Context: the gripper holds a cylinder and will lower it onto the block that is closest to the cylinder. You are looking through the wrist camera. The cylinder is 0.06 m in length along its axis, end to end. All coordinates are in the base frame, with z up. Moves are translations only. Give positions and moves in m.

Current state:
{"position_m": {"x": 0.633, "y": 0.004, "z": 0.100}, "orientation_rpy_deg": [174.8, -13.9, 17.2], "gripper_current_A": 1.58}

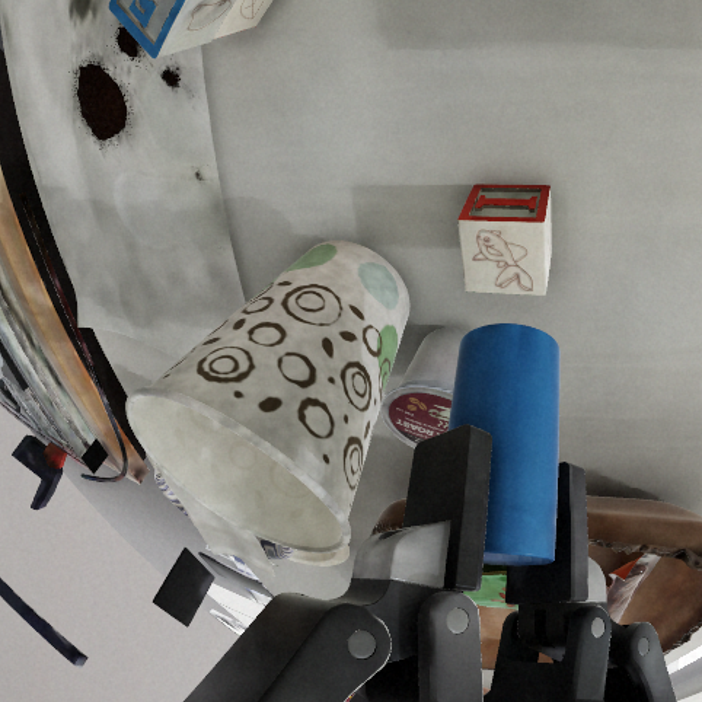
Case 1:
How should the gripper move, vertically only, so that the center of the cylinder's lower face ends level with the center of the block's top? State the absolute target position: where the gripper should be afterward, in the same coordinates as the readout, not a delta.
{"x": 0.633, "y": 0.004, "z": 0.061}
